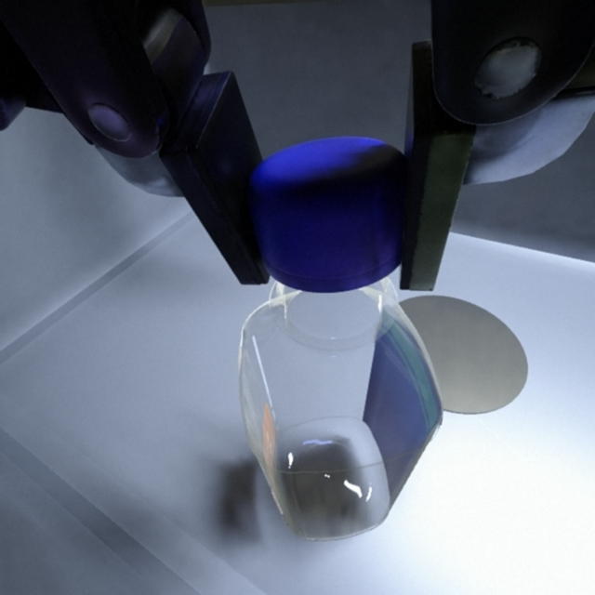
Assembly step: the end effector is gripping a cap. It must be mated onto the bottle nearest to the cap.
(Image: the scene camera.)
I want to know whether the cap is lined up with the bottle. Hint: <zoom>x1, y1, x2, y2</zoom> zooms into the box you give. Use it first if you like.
<zoom>160, 80, 500, 420</zoom>
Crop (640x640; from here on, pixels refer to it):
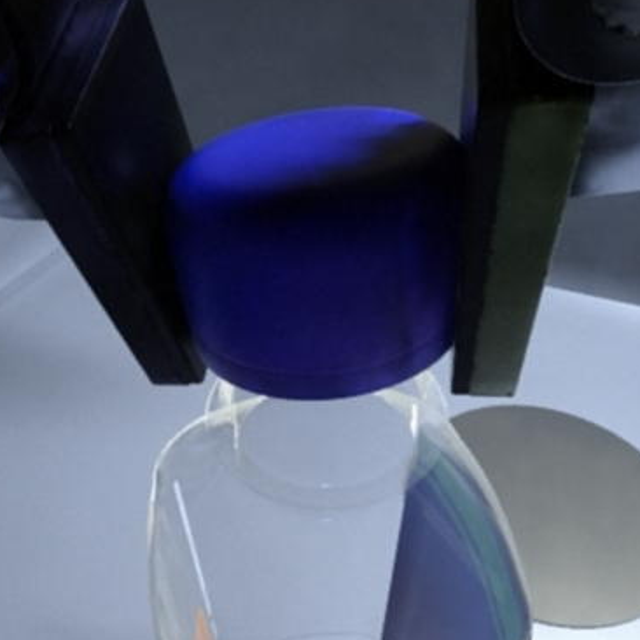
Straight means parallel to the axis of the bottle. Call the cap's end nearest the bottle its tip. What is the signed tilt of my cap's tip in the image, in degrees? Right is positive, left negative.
5.1°
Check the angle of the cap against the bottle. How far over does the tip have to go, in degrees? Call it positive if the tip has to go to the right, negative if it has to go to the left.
-5.1°
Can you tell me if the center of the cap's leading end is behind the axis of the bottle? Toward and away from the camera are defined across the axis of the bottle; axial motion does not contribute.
No
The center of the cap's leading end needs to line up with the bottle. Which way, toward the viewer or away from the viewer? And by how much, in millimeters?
Away, 1.7 mm
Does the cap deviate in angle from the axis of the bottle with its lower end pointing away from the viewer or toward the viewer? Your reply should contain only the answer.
Toward
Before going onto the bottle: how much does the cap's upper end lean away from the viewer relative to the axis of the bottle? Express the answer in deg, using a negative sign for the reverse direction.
4.3
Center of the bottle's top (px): [325, 396]
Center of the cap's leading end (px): [324, 317]
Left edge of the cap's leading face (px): [196, 327]
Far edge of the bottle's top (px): [325, 327]
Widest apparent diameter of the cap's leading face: 269 px
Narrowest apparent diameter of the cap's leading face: 148 px
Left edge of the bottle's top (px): [214, 395]
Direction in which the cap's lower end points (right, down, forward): [0.15, 0.75, 0.65]
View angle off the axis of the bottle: 45.5°
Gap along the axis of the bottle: 14.6 mm
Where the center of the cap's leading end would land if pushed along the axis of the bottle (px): [323, 405]
